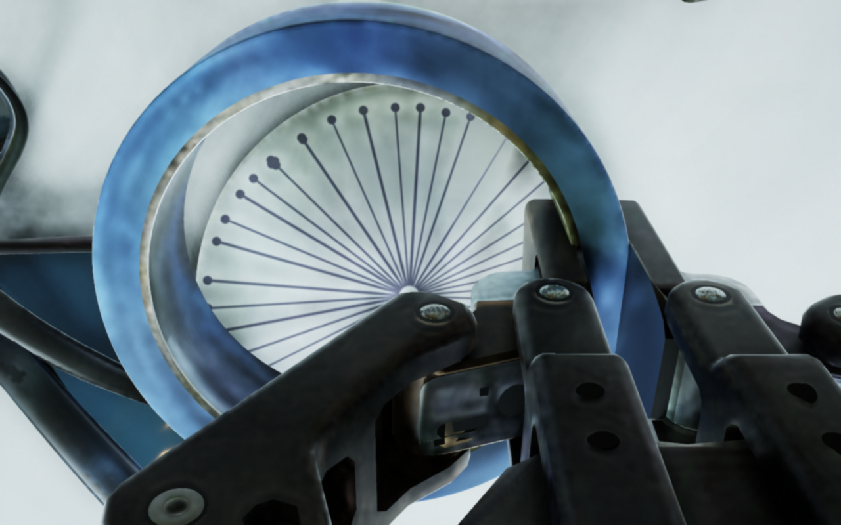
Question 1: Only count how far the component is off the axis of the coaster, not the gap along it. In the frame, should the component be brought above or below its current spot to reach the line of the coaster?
Below
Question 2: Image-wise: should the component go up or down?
Down
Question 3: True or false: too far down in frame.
False
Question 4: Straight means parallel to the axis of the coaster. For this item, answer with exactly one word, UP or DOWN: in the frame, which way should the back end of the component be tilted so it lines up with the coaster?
UP
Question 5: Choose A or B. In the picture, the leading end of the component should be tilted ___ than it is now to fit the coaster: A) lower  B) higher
A
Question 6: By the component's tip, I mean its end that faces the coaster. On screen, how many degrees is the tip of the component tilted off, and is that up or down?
19°, up
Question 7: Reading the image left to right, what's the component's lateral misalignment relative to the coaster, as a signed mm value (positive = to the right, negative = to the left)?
-12 mm
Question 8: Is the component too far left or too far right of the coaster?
left
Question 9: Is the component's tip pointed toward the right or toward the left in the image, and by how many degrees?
Toward the right, 7°
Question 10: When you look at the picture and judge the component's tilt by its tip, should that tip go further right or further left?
The tip should go further left.
